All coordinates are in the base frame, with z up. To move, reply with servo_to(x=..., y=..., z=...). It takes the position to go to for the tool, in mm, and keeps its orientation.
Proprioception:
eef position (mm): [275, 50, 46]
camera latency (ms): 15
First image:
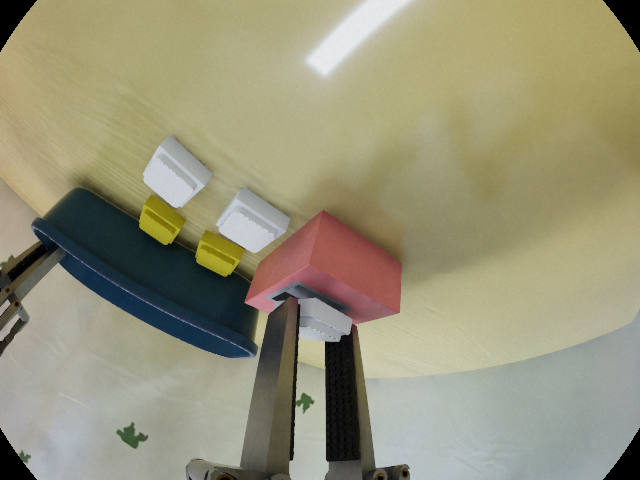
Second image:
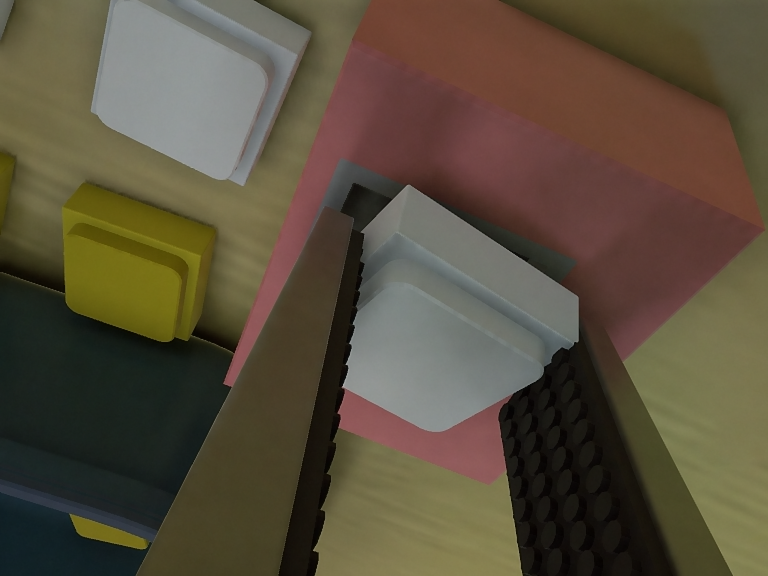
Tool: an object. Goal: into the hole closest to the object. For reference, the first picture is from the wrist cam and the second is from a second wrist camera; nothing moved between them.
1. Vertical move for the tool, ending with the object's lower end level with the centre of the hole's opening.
servo_to(x=275, y=50, z=41)
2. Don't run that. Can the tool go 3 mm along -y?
servo_to(x=275, y=47, z=46)
